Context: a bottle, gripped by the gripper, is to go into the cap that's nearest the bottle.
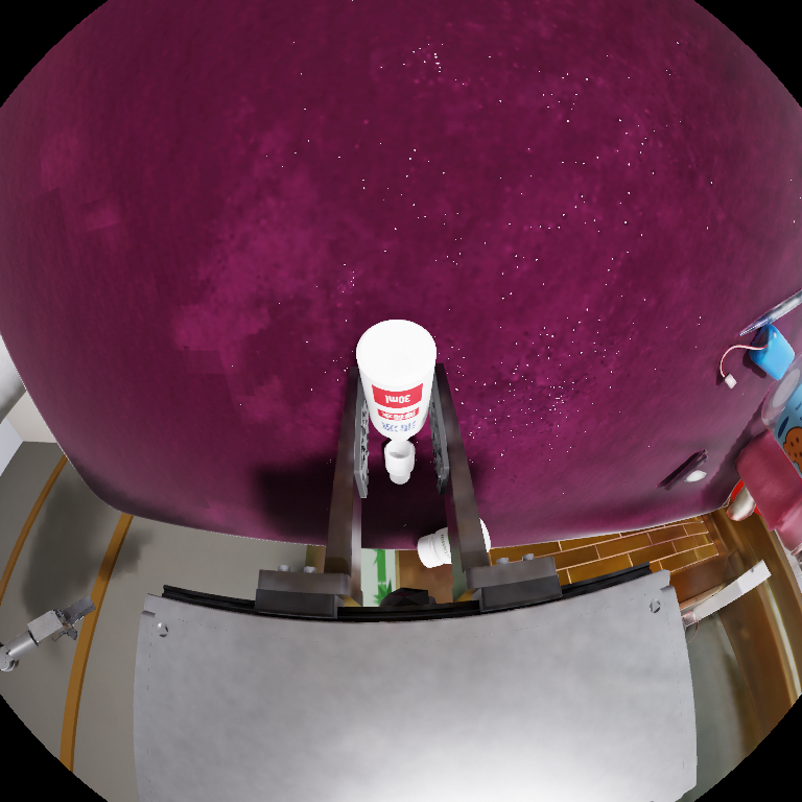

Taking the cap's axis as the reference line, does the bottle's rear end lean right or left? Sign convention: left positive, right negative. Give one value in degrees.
0.7
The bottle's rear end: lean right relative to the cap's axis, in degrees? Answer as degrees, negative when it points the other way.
-0.7
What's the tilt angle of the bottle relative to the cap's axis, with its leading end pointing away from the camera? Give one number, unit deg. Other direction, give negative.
23.6
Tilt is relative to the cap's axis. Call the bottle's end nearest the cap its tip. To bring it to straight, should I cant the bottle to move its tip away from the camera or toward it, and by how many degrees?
Tip toward the camera, 23.6°
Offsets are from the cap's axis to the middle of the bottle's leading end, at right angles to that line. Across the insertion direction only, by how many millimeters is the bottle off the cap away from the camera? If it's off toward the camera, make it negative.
-3 mm
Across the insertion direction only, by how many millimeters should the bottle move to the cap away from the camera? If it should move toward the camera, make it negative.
+3 mm
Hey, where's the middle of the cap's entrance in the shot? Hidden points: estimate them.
(399, 448)
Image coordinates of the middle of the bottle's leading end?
(399, 430)
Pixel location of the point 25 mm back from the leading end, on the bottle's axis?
(398, 411)
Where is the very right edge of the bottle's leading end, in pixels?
(412, 429)
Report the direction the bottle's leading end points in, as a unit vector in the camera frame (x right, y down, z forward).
[0.01, 0.44, 0.90]
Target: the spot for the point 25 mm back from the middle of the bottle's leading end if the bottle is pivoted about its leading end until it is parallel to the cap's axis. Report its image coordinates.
(399, 395)
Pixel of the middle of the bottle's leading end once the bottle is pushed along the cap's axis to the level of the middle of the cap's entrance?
(399, 453)
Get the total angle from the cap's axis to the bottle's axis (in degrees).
23.6
